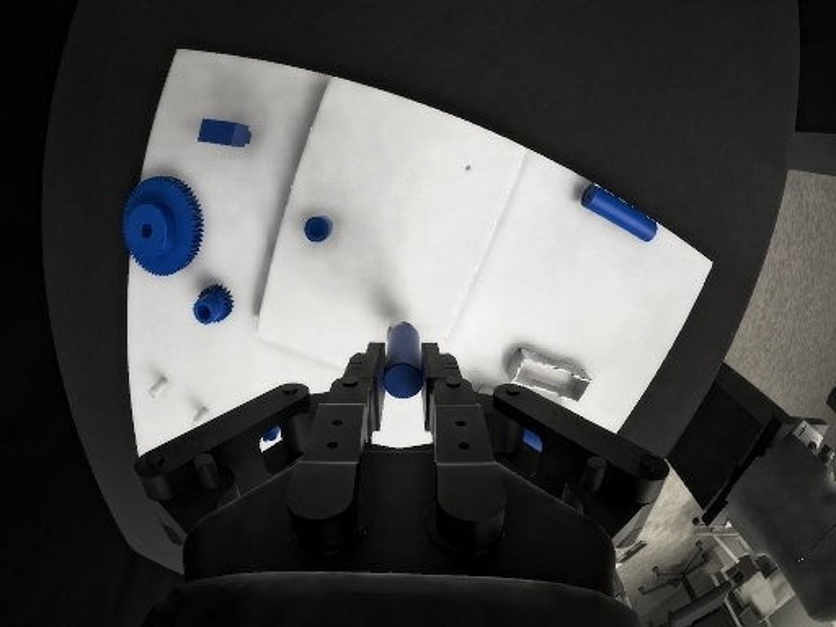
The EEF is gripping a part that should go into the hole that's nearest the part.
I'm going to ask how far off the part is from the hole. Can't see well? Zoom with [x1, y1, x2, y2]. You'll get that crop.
[310, 250, 480, 420]
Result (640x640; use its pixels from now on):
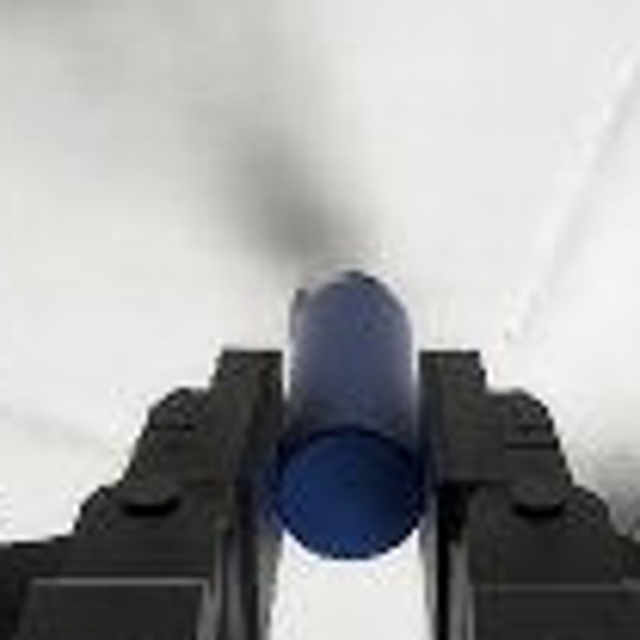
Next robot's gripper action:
Tilt the part's tail end 5 deg away from the camera, pivoting on its leading end. Shift the part 1.4 mm left and 4.4 mm away from the camera. Then slide it straight in.
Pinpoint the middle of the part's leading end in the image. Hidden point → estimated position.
(353, 333)
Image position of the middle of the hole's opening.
(344, 323)
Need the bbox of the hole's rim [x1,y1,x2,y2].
[287, 271, 401, 374]
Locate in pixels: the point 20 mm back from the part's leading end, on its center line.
(352, 390)
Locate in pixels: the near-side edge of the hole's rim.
(347, 270)
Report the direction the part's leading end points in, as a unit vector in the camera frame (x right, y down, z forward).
[-0.03, -0.29, 0.96]
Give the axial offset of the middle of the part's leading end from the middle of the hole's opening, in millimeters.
12.6 mm
